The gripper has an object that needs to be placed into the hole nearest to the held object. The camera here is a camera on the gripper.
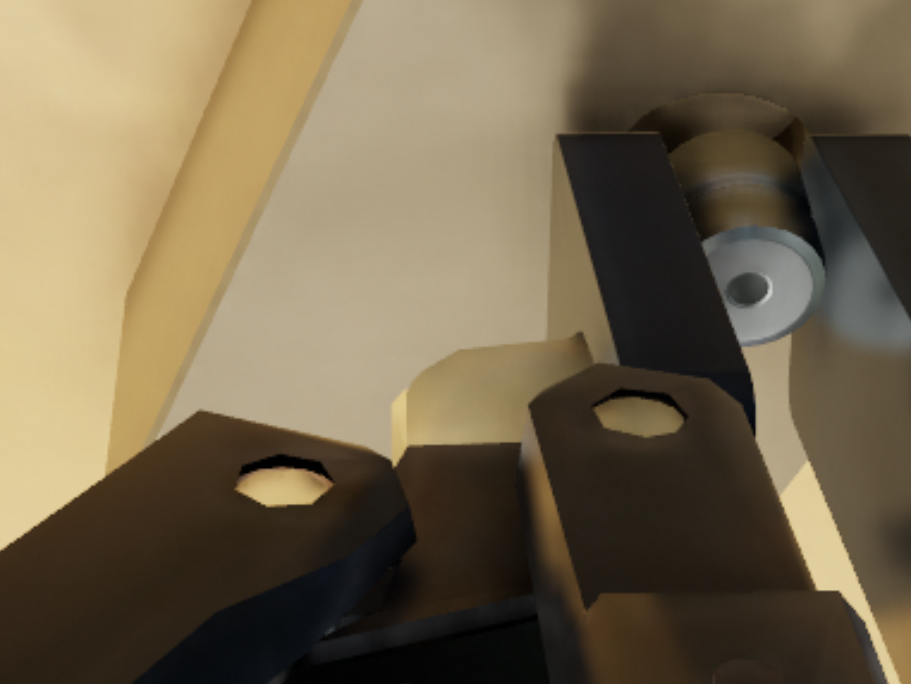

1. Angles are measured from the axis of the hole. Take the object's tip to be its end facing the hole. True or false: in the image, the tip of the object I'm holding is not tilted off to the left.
False
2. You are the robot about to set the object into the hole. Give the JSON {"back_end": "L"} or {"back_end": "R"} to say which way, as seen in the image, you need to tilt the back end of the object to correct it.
{"back_end": "L"}
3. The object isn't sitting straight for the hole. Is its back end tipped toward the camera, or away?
Toward
